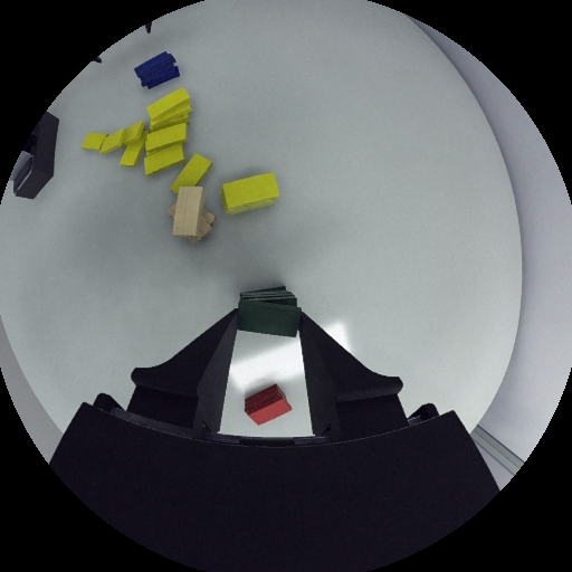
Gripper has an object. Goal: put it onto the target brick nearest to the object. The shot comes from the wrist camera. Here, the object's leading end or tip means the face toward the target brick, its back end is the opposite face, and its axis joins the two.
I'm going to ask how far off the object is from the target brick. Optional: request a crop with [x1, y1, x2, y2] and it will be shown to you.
[220, 250, 340, 370]
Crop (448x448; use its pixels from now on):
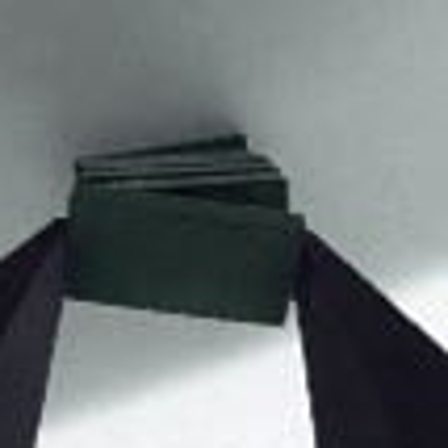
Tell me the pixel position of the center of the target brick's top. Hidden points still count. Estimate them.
(180, 239)
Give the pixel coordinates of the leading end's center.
(181, 247)
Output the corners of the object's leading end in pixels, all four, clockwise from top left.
(74, 179), (304, 212), (280, 308), (65, 279)
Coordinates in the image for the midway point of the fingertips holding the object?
(182, 242)
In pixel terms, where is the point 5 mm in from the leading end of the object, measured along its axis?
(181, 261)
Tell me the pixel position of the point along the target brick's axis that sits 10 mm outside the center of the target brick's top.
(185, 254)
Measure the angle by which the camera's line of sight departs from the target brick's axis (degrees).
17.7°
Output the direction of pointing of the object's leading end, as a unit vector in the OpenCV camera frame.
[-0.06, -0.36, 0.93]
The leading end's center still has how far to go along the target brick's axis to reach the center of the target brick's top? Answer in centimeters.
Unclear from this far: probably 0 to 1.7 cm. A closer look would help.
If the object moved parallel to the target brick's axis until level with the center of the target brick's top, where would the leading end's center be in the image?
(178, 236)
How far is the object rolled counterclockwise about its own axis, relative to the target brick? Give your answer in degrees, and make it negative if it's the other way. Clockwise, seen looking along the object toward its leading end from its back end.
-10.9
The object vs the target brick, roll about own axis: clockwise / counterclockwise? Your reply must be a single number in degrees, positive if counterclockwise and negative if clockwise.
-10.9
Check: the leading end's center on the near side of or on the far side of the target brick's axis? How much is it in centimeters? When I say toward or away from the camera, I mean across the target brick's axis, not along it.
Near side, 0.1 cm
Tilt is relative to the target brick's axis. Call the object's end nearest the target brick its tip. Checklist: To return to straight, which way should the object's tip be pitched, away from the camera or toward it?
The tip should be pitched 10.3° away from the camera.
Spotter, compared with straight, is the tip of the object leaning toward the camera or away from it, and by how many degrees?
Toward the camera, 10.3°
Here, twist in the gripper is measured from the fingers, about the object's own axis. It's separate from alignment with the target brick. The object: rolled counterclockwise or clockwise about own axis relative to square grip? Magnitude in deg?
Clockwise, 6.2°
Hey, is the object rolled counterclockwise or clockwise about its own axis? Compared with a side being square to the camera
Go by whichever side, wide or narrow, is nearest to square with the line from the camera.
Clockwise
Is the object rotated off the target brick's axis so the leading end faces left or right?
Right
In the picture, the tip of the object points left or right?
right
